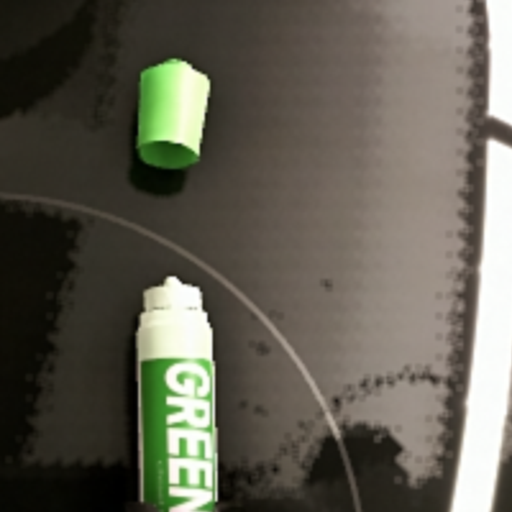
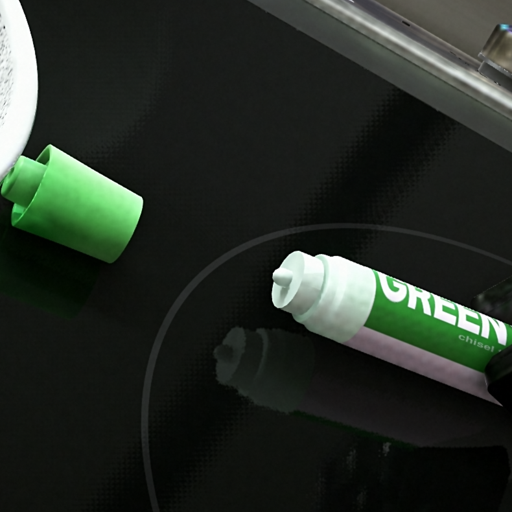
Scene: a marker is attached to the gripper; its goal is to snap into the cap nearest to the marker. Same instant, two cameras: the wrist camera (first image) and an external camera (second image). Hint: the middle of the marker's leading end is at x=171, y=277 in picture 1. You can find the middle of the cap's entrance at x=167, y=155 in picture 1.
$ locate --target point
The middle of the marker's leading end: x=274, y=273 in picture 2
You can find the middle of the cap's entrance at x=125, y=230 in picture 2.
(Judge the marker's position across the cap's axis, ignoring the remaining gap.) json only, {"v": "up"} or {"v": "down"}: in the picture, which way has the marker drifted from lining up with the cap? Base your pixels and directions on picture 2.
{"v": "up"}
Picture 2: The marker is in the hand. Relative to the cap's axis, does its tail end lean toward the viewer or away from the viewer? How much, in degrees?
away, 9°
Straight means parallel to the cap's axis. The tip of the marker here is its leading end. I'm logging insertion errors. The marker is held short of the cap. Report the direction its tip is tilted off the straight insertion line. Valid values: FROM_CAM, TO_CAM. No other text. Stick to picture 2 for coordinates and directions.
TO_CAM
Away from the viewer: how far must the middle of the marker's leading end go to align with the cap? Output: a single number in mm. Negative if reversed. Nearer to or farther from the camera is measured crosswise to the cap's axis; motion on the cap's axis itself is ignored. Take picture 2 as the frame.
-0.8
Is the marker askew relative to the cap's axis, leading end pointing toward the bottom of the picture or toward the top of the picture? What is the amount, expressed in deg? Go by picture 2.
down, 4°
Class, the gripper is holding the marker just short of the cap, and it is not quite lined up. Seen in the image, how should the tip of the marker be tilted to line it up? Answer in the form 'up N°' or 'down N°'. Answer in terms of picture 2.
up 4°
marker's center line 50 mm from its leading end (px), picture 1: x=178, y=485
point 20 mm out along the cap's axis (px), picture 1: x=159, y=224
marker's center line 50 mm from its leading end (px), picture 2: x=458, y=346
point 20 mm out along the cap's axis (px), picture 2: x=206, y=268
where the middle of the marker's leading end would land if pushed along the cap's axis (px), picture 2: x=135, y=207
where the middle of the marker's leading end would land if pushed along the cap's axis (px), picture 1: x=184, y=151
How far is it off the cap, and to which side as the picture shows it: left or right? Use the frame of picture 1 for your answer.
4.4 mm to the right
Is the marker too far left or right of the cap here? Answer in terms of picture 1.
right
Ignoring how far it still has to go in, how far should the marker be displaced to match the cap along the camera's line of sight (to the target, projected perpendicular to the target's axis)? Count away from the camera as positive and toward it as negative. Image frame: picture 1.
+3.3 mm
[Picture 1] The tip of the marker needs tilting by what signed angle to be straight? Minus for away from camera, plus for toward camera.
-3°
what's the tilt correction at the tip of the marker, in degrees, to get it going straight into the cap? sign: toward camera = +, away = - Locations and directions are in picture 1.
-3°
